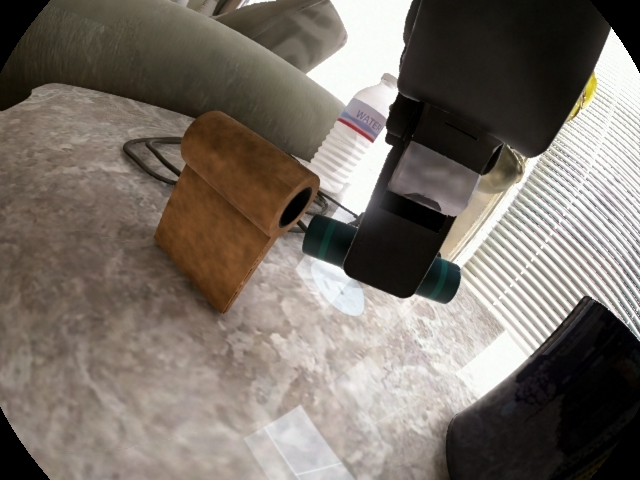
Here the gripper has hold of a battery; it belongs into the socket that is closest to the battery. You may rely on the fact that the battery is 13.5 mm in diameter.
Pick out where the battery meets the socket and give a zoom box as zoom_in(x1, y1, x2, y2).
zoom_in(240, 140, 460, 360)
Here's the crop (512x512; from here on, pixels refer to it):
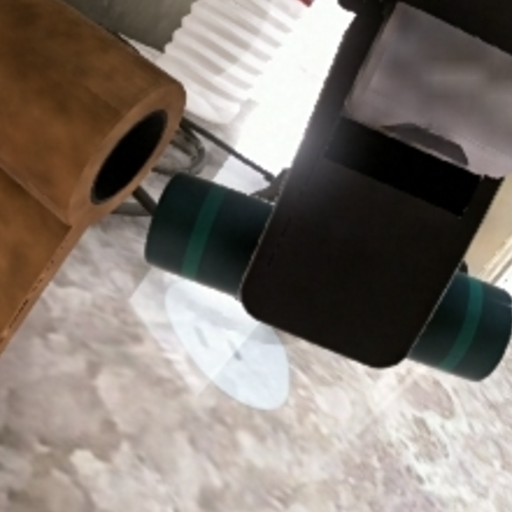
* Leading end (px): (159, 216)
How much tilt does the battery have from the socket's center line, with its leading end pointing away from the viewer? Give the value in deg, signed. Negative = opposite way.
-0.5
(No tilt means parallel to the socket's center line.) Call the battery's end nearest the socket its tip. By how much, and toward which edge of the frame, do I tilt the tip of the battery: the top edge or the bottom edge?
18.5° toward the top edge
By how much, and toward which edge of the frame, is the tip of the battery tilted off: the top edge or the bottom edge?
18.5° toward the bottom edge
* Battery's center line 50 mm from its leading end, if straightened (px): (440, 440)
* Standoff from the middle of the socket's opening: 8 mm
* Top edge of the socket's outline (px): (163, 117)
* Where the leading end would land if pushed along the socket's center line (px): (116, 181)
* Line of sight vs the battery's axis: 78.7°
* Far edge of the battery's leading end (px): (167, 221)
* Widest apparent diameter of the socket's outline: 105 px
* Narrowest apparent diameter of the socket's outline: 32 px
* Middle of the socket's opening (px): (130, 158)
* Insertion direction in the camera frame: [-0.77, -0.62, 0.15]
